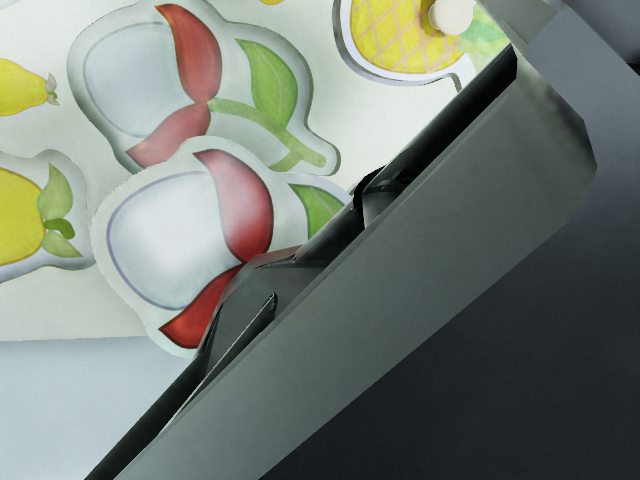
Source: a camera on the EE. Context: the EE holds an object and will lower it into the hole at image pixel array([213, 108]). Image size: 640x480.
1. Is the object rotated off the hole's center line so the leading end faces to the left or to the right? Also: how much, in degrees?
0.3 degrees right
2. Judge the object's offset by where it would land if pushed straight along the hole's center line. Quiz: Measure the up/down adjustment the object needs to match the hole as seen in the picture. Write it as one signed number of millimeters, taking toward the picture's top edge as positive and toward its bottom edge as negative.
+37.7 mm
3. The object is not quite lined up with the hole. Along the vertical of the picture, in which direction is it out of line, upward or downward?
Downward
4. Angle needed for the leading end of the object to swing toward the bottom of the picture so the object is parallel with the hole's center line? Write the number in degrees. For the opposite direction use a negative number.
-4.7
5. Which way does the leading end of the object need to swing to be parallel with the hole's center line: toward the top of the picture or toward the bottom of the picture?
Up
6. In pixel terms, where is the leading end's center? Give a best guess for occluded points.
[257, 268]
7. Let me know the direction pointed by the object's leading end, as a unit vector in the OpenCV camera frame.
[-0.36, -0.09, 0.93]
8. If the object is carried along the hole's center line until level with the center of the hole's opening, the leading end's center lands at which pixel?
[221, 242]
